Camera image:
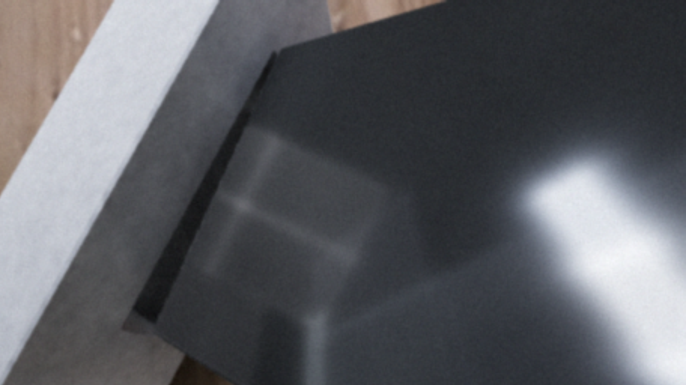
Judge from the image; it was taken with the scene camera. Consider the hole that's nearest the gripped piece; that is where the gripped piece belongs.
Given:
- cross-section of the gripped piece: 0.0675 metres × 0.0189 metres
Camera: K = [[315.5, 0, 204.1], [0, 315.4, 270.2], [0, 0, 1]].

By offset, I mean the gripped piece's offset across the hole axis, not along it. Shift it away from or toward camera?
Away

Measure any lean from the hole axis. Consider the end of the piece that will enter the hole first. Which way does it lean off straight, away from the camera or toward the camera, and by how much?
Away from the camera, 6°

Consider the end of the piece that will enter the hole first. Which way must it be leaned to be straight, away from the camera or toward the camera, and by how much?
Toward the camera, 6°

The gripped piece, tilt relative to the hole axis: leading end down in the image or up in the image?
down

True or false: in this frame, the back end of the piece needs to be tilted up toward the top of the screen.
False
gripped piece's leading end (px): [238, 204]
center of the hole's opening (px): [222, 209]
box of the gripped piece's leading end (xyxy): [147, 48, 307, 346]
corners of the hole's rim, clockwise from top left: [274, 48], [300, 118], [179, 343], [119, 330]
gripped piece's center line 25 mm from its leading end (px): [345, 217]
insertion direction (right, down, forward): [-0.72, -0.36, 0.59]
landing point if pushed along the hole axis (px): [222, 199]
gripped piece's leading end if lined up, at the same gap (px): [238, 214]
